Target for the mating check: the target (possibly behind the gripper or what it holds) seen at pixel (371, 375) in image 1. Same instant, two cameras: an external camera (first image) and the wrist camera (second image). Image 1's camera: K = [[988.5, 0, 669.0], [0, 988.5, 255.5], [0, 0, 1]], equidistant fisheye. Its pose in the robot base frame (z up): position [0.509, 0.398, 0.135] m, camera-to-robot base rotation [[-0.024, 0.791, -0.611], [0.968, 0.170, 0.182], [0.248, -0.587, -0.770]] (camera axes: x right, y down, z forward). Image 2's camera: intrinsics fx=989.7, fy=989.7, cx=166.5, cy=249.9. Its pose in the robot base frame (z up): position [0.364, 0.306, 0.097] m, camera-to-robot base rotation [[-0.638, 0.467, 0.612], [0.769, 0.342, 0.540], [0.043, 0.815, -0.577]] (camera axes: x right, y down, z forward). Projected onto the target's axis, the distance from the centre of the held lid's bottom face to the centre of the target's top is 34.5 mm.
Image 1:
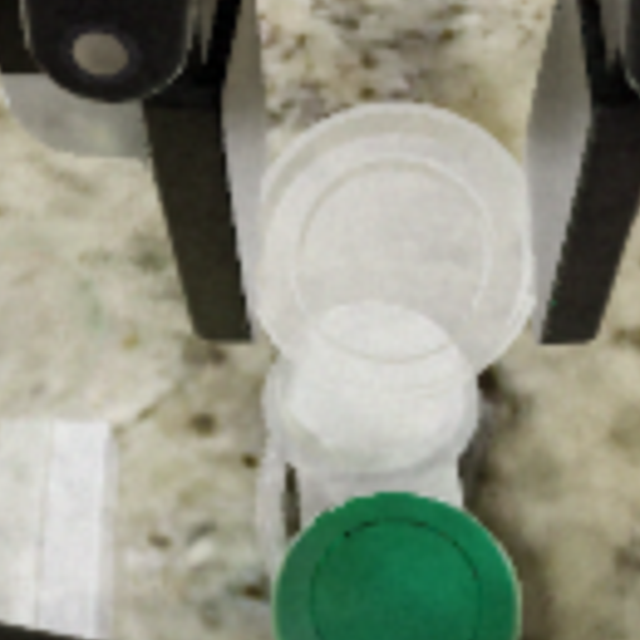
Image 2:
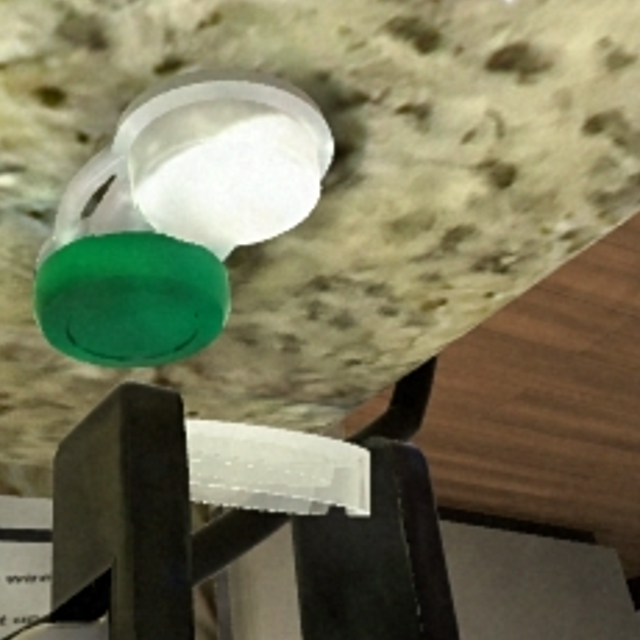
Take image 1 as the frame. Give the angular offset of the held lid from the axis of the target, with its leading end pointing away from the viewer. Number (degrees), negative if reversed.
21

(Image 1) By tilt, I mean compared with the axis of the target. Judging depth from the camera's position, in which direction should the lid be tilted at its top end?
Away from the camera's position

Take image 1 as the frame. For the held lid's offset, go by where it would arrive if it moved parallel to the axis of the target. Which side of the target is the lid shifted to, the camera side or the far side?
The camera side, 5.0 mm.

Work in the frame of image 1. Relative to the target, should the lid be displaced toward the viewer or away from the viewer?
Away from the viewer
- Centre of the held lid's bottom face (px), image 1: (393, 261)
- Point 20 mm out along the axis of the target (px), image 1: (371, 296)
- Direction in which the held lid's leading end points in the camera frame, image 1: [-0.29, 0.26, 0.92]
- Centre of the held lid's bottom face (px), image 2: (243, 440)
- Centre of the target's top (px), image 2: (226, 196)
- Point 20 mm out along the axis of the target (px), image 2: (238, 317)
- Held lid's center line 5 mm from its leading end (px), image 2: (239, 480)
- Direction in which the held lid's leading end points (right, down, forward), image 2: [0.13, -0.95, 0.29]
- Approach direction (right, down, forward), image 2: [-0.04, -0.82, 0.58]
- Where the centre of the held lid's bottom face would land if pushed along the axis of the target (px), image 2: (222, 220)
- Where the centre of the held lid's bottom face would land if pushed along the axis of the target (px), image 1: (389, 406)

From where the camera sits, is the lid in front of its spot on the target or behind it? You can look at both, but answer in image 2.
behind

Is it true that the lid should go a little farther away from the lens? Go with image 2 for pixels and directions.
No
